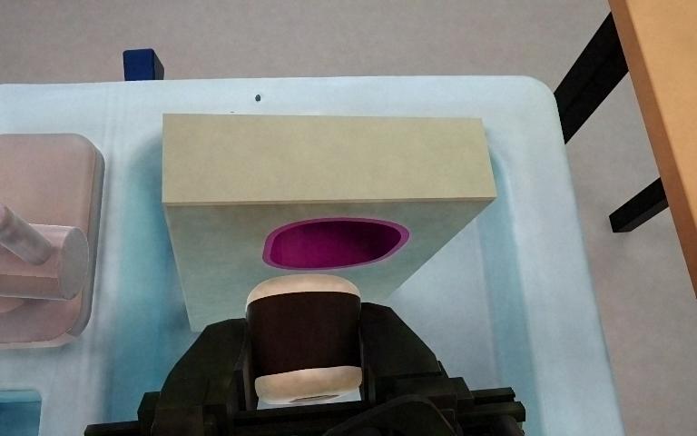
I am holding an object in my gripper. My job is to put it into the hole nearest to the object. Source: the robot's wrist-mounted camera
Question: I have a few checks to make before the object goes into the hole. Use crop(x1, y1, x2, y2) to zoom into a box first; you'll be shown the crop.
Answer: crop(90, 66, 460, 436)
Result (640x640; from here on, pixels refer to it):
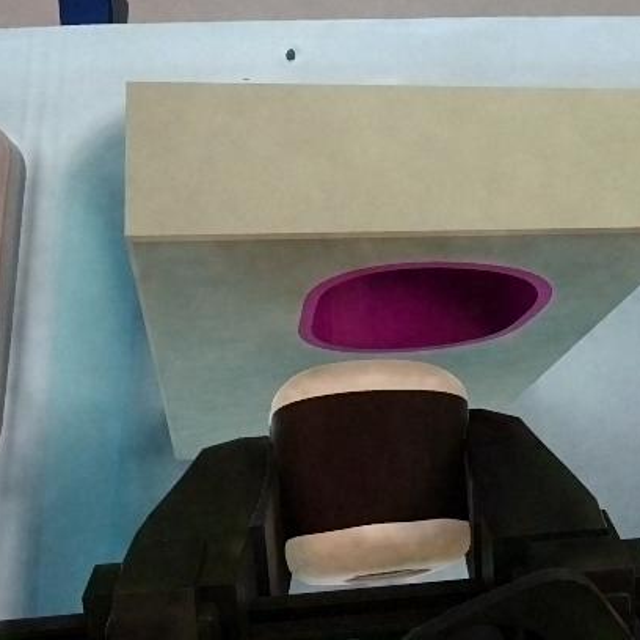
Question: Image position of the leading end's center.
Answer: [360, 378]
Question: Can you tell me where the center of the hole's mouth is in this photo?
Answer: [420, 311]
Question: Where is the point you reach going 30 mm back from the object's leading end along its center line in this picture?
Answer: [375, 554]
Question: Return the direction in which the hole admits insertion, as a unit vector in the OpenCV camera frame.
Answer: [-0.10, -0.93, 0.34]
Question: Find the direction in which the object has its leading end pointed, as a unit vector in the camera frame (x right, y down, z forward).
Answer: [-0.11, -0.93, 0.34]
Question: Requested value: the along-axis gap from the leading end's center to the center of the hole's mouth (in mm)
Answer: 8.3 mm
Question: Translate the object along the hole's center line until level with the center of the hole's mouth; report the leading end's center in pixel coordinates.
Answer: [357, 333]
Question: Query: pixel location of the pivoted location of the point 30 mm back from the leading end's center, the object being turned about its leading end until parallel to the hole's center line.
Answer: [373, 554]
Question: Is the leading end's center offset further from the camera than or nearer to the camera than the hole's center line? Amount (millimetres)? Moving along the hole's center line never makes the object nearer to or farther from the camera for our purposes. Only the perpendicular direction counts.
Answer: Further, 9.3 mm
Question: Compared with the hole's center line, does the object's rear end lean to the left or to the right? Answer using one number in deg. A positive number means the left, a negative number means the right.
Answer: -1
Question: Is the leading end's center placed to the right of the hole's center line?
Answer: No
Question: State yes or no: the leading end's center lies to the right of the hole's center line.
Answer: No
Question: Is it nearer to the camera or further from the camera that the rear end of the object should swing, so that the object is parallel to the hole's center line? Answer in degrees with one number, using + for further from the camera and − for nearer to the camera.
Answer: 0
